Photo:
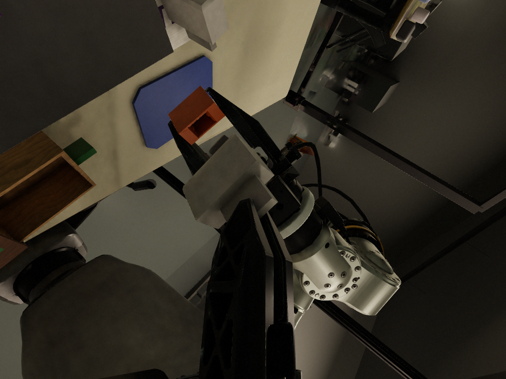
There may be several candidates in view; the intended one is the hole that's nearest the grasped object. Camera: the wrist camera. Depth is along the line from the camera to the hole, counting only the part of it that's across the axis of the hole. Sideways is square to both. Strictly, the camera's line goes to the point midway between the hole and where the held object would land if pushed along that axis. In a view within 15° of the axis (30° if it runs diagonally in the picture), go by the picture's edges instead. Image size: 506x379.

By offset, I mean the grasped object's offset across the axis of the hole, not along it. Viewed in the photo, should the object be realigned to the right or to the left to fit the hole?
Left
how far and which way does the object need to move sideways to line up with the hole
2 mm left
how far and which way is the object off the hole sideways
2 mm right
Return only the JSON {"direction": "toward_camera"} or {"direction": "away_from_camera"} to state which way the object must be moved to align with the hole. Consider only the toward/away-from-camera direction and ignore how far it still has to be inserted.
{"direction": "away_from_camera"}
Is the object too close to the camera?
Yes.
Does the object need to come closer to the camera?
No.
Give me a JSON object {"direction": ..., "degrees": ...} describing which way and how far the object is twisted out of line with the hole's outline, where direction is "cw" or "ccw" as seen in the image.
{"direction": "ccw", "degrees": 7}
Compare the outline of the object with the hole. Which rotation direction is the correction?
Clockwise
